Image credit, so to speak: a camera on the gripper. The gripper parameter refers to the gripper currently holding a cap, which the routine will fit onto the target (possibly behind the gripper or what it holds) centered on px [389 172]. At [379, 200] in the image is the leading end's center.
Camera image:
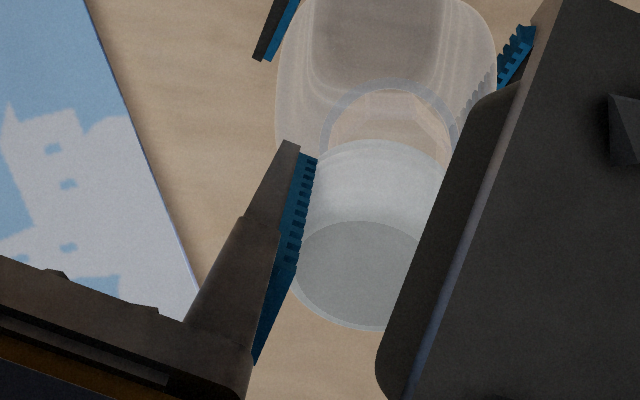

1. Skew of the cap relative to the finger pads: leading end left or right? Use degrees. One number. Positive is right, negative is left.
0
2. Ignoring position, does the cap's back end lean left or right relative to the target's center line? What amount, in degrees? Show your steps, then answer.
Leading end at [379, 200]
20 mm back along its center line: [367, 269]
If it were straight, that would be at [381, 241]
The difference has a component of 17.3 px left
At about 5.63 px/mm, that's 17.3 / 5.63 = 3.1 mm
Its back end leans asin(3.1 / 20) = 9° that way, so its leading end points right
Final answer: Left, 9°
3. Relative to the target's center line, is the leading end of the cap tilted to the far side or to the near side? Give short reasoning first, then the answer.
If it were straight, the cap would be seen about 21° from end-on
It's seen about 39° from end-on
Its back end leans 39 - 21 = 18° to the far side, so its leading end points to the near side
Final answer: Near side
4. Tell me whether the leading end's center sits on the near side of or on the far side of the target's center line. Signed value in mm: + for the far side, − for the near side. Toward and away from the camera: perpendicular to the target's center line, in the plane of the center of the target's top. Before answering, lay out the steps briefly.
Leading end at [379, 200], target at [389, 172]
Gap along the axis ≈ 10.5 mm
Pushed straight on, it lands at [378, 182]
Its miss has a component of 9.7 px to the far side
Scale that way ≈ 4.44 px/mm
Offset = 9.7 / 4.44 = 2.2 mm
Final answer: 2.2
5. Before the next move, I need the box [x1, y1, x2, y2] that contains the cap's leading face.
[301, 134, 459, 258]
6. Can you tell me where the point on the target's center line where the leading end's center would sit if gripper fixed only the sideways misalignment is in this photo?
[391, 189]
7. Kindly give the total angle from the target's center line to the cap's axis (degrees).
19°
